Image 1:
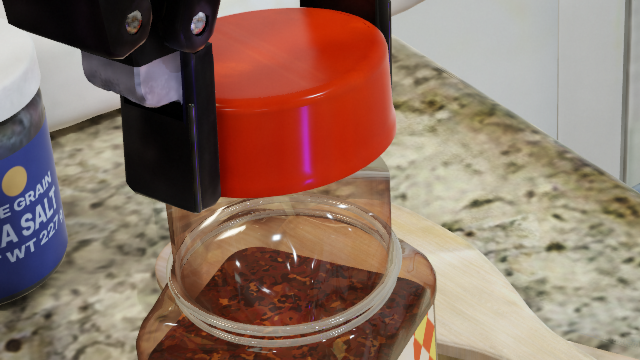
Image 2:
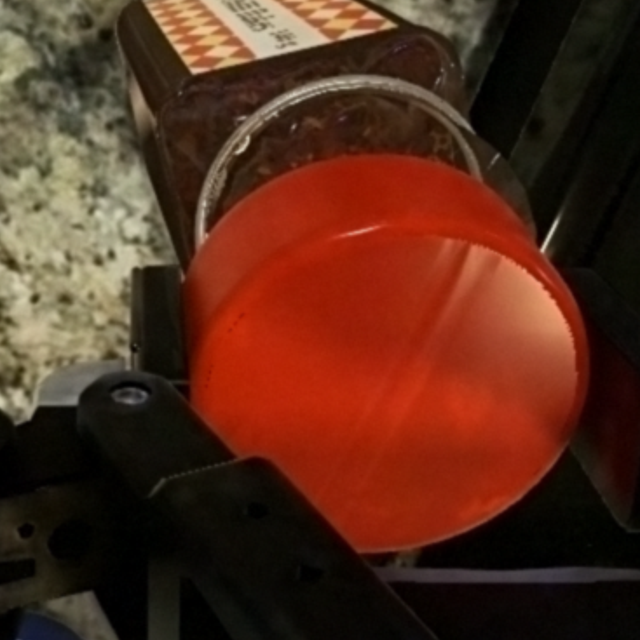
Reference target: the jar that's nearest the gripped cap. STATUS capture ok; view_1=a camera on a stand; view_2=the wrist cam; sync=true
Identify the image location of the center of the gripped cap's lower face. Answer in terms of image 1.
(272, 141)
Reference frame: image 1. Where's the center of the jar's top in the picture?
(277, 184)
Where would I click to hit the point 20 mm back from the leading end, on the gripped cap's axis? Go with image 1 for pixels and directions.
(262, 59)
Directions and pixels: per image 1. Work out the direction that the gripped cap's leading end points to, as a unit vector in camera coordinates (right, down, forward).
[0.10, 0.89, 0.44]
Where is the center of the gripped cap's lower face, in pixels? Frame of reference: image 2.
(358, 319)
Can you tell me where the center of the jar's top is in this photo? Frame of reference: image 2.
(384, 270)
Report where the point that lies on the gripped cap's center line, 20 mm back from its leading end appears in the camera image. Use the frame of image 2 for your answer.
(386, 394)
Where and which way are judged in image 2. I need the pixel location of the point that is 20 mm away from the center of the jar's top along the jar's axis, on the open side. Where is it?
(428, 323)
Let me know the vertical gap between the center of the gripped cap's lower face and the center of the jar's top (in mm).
6 mm
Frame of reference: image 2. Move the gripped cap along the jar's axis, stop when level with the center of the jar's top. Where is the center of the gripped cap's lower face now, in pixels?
(346, 302)
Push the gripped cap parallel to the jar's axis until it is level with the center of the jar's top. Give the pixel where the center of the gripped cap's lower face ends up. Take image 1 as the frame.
(274, 165)
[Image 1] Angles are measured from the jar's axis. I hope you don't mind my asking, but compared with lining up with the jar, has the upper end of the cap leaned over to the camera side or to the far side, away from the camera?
Far side
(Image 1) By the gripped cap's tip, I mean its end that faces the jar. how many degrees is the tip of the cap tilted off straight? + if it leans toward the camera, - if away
+8°
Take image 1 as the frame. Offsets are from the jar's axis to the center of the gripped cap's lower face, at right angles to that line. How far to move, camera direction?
8 mm toward the camera.
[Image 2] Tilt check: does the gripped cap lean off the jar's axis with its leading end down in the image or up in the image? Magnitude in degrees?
up, 6°
